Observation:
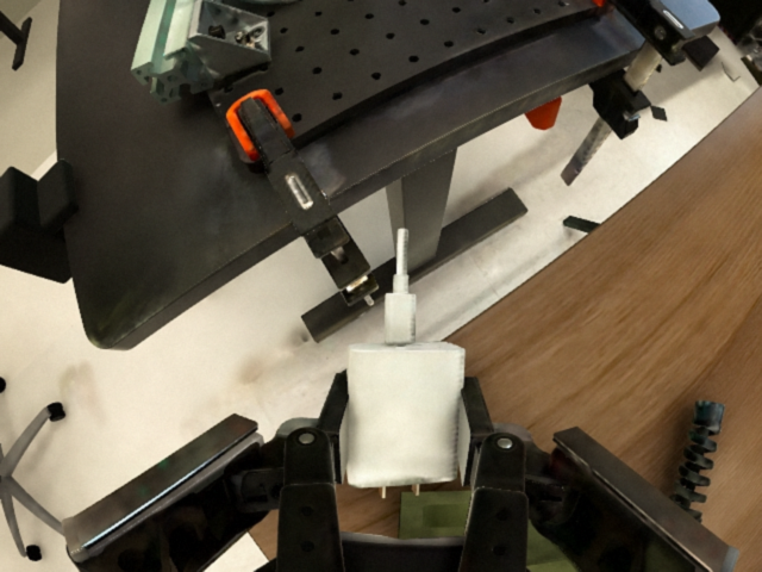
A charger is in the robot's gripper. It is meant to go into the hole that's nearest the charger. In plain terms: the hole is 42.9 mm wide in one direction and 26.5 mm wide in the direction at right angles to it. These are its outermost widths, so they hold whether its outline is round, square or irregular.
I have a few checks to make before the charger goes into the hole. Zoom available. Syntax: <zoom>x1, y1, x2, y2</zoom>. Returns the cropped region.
<zoom>250, 132, 690, 572</zoom>
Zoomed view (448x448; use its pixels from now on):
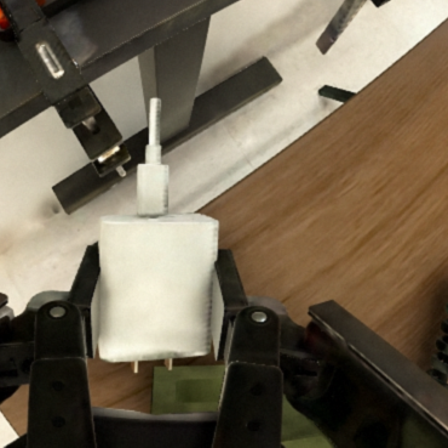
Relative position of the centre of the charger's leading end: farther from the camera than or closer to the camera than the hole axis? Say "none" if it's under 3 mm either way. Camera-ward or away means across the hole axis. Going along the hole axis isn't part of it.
Closer
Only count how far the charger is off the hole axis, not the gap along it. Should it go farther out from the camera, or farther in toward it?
Farther out from the camera, 15.3 mm.
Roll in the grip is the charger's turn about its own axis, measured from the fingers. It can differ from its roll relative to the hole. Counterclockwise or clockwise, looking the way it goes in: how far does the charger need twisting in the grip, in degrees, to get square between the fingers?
clockwise, 14 degrees
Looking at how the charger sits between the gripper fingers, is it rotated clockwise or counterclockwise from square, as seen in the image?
Counterclockwise
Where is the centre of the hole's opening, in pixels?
[227, 388]
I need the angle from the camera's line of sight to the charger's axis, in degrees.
63
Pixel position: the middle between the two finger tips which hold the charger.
[158, 268]
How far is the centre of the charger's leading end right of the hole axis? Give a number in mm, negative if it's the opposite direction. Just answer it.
-29.3
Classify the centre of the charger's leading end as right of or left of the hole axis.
Left
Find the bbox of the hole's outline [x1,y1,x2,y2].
[173, 374, 286, 403]
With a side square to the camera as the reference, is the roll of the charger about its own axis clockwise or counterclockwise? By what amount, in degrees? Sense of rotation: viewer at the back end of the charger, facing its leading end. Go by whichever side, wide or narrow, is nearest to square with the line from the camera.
14° counterclockwise
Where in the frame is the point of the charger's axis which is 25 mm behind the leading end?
[153, 306]
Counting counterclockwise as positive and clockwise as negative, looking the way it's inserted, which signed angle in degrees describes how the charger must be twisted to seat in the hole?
-15°
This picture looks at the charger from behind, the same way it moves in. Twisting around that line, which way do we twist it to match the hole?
Clockwise.
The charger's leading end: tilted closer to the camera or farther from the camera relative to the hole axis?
Farther
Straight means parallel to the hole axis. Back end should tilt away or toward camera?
away
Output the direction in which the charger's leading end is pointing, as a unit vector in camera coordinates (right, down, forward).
[-0.02, 1.00, -0.06]
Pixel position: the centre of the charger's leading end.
[151, 368]
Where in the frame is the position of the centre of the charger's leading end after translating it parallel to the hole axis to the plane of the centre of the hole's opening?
[150, 402]
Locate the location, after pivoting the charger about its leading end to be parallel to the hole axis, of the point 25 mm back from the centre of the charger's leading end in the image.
[152, 303]
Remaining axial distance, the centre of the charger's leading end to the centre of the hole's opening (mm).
14.3 mm
